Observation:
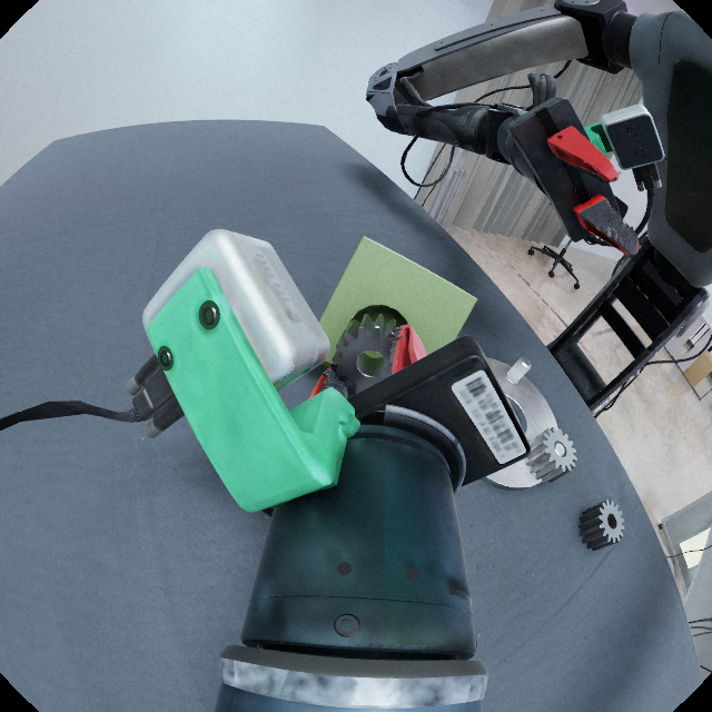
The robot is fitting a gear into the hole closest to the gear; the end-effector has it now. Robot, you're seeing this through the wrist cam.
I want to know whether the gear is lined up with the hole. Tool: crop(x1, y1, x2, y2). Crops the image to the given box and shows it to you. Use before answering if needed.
crop(300, 280, 440, 420)
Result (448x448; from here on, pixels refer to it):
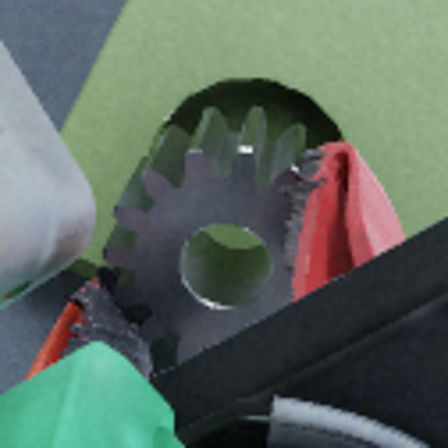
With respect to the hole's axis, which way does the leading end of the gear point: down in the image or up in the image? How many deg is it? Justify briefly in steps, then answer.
Leading end at (239, 211)
20 mm back along its center line: (228, 253)
If it were straight, that would be at (233, 232)
The difference has a component of 21.5 px down in the image
At about 5.66 px/mm, that's 21.5 / 5.66 = 3.8 mm
Its tail end leans asin(3.8 / 20) = 11° that way, so its leading end points up in the image
Answer: up, 11°
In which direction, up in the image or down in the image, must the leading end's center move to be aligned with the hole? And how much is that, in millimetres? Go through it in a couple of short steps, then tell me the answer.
Leading end at (239, 211), hole at (248, 183)
Gap along the axis ≈ 16.9 mm
Pushed straight in, it lands at (243, 196)
Its miss has a component of 13.4 px down in the image
Scale that way ≈ 4.78 px/mm
Offset = 13.4 / 4.78 = 2.8 mm
Answer: up, 2.8 mm
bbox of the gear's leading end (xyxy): [131, 105, 350, 311]
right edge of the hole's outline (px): (354, 185)
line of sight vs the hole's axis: 9°
